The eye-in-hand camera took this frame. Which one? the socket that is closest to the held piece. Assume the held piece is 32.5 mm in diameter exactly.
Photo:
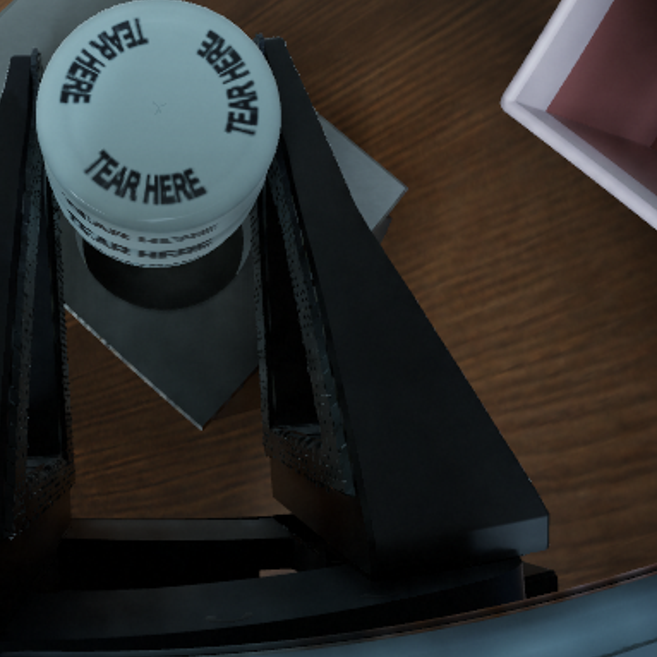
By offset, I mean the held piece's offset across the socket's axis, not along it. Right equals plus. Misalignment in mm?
-1.9 mm
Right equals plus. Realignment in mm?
1.9 mm
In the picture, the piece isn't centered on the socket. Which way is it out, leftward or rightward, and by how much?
Leftward, 1.9 mm
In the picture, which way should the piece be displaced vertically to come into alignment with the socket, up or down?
Down
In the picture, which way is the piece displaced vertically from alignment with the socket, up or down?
Up
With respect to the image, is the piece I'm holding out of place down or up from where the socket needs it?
up
